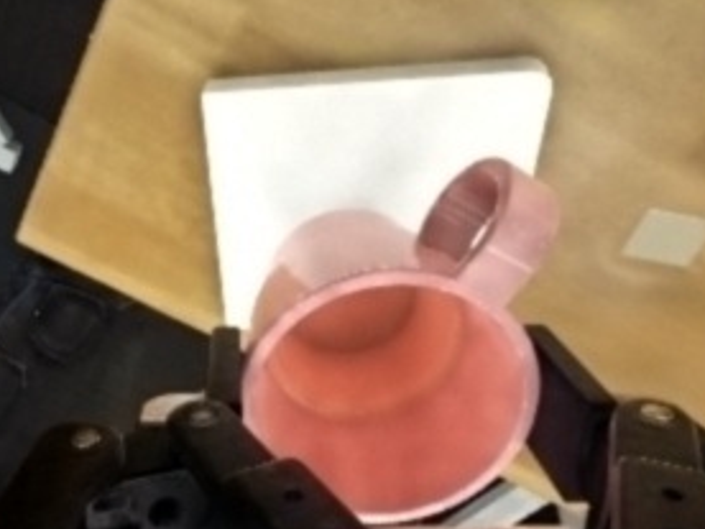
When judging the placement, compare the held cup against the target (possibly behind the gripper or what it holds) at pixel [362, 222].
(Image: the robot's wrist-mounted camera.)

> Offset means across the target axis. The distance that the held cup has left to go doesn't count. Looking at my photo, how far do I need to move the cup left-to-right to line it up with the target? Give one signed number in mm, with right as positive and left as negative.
+4 mm
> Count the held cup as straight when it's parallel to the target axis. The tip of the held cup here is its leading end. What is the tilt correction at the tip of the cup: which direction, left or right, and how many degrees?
Right, 9°
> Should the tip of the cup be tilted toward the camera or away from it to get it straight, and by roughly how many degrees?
Toward the camera, 15°
